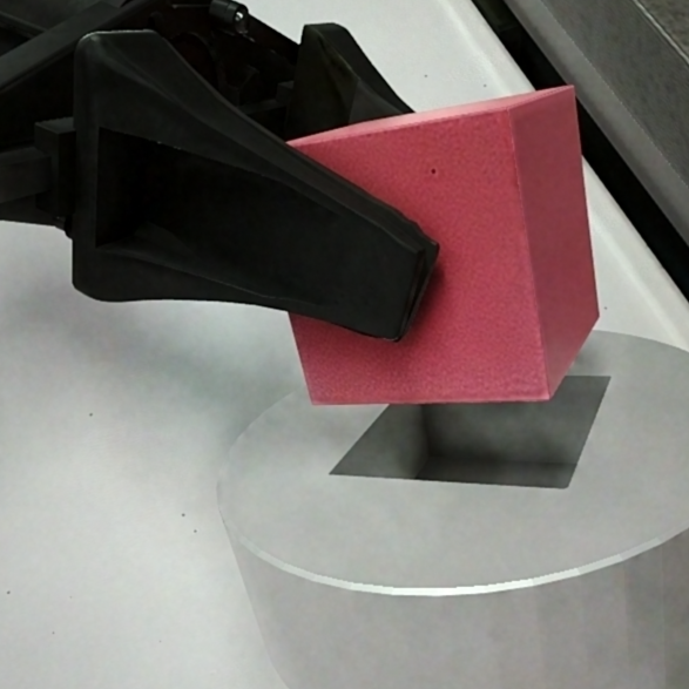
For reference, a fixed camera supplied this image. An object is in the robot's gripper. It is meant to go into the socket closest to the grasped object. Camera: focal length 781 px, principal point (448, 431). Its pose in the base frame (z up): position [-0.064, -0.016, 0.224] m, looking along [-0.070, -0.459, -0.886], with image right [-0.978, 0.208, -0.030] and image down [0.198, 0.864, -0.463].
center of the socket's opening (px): (478, 422)
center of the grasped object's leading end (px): (465, 359)
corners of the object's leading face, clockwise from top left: (310, 406), (405, 329), (600, 317), (550, 401)
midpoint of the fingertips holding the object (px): (475, 239)
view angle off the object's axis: 72 degrees
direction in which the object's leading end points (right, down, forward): [0.17, 0.90, 0.39]
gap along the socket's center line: 18.8 mm
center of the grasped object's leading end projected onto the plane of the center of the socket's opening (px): (474, 422)
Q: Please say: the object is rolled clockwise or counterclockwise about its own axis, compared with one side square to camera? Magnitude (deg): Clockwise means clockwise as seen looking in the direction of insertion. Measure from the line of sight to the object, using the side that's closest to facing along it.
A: clockwise, 22 degrees
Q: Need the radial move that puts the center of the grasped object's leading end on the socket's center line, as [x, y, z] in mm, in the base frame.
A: [-1.1, 0.0, 0.0]
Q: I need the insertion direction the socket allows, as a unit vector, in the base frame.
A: [0.00, 0.58, -0.82]
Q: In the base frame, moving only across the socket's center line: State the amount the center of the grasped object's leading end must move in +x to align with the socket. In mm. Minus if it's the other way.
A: -1.1
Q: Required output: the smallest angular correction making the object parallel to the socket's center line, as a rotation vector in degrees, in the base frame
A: [-4, -1, 0]
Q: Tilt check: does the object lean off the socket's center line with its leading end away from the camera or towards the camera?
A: towards
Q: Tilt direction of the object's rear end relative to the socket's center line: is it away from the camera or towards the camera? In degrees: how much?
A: away, 4 degrees
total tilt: 4 degrees
